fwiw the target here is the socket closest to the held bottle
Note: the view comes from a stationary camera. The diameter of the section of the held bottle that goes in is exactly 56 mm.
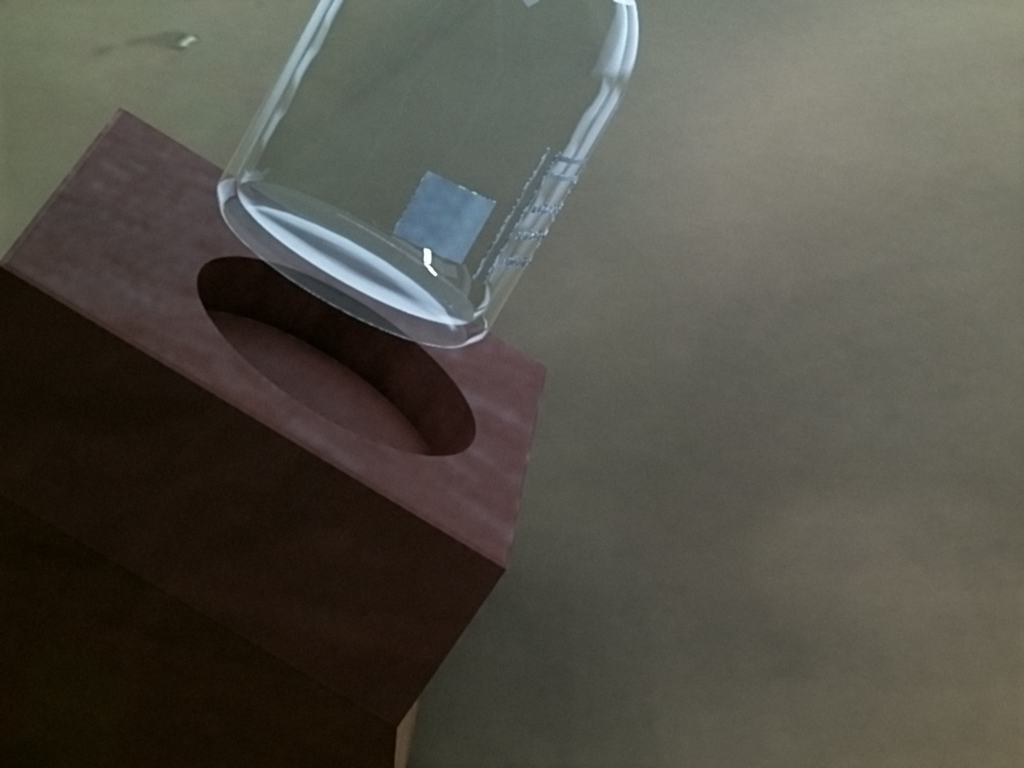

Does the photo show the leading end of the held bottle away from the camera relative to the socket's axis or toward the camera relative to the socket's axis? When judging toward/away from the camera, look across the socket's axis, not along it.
Away
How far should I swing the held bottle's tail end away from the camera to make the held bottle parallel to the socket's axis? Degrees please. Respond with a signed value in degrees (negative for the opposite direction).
-6
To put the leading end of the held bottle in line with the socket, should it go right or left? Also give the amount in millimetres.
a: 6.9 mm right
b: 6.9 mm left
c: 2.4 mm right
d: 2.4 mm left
a
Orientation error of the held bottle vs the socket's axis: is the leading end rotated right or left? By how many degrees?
Right, 3°
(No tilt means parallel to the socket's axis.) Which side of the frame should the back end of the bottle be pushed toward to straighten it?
Right
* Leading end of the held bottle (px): x=344, y=273
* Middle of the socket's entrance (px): x=338, y=354
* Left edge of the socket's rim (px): x=201, y=267
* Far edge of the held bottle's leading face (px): x=363, y=245
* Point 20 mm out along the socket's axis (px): x=396, y=263
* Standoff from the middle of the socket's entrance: 5.2 mm
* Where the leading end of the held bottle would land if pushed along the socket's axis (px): x=330, y=295
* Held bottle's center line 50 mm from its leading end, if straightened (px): x=487, y=48
